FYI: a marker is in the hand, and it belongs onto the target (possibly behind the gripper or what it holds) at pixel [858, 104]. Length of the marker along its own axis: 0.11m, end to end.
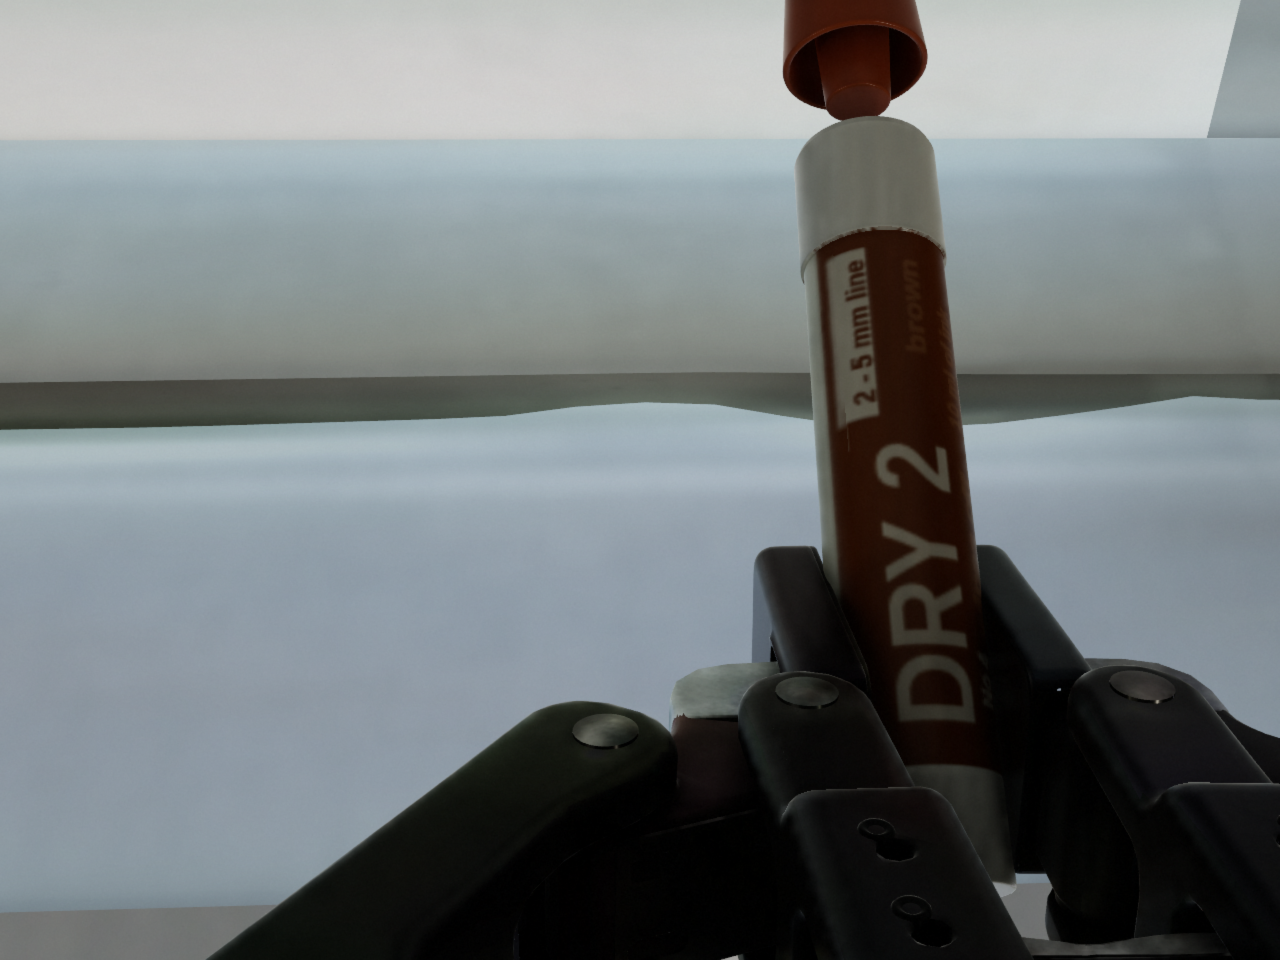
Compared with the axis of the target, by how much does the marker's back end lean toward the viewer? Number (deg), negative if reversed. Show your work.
If it were straight, the marker would be seen about 57° from end-on
It's seen about 53° from end-on
Its back end leans 57 - 53 = 4° toward the viewer, so its leading end points away from the viewer
=> 4
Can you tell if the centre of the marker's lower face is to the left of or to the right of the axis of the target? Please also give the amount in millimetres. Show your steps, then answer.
Leading end at (863, 158), target at (858, 104)
Gap along the axis ≈ 8.2 mm
Pushed straight on, it lands at (857, 103)
Its miss has a component of 0.9 px to the left
Scale that way ≈ 7.86 px/mm
Offset = 0.9 / 7.86 = 0.1 mm
=> Left, 0.1 mm
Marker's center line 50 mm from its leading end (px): (898, 518)
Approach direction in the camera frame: [-0.03, -0.94, 0.35]
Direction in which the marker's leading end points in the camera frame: [-0.01, -0.91, 0.42]
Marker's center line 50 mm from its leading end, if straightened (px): (901, 530)
